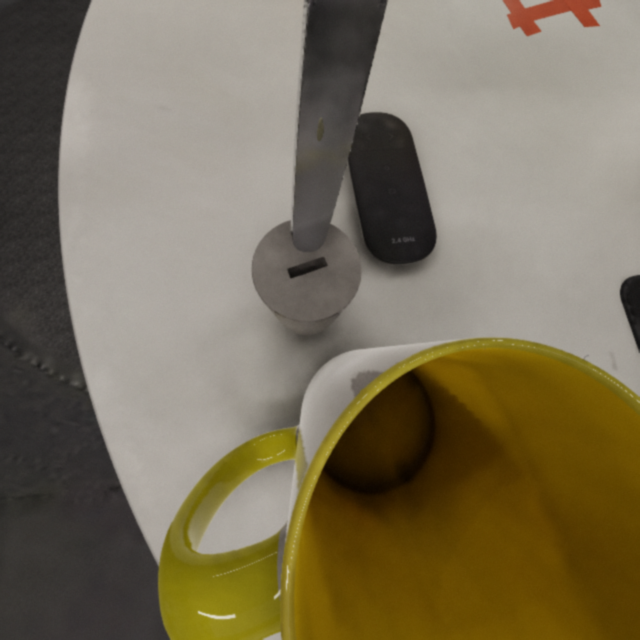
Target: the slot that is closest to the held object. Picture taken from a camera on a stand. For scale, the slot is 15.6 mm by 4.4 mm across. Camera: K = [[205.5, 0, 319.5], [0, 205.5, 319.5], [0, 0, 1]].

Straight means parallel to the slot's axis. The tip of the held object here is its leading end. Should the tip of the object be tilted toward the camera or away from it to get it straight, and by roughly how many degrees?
Away from the camera, 28.9°
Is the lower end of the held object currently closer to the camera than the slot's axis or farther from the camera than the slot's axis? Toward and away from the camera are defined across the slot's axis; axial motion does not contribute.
Farther
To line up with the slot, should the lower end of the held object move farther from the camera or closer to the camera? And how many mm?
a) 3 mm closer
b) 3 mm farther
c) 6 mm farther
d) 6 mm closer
d
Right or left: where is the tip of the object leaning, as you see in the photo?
left
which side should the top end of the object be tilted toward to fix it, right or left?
left
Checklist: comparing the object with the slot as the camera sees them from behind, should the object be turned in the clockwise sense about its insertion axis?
No
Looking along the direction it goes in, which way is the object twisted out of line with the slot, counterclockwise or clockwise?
It's twisted 9.0° clockwise out of line.
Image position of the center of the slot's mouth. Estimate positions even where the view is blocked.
(307, 267)
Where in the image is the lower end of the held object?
(306, 249)
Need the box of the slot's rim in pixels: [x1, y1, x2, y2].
[286, 256, 328, 278]
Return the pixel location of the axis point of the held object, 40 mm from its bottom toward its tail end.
(329, 96)
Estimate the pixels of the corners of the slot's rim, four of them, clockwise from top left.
(286, 268), (324, 256), (328, 266), (290, 278)
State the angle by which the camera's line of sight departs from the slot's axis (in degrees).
23.4 deg
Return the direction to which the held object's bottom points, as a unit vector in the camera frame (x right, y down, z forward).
[-0.18, 0.61, 0.77]
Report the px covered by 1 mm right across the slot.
2.6
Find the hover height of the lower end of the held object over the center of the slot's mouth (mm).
4 mm
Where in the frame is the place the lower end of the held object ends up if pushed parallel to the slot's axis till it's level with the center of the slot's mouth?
(306, 254)
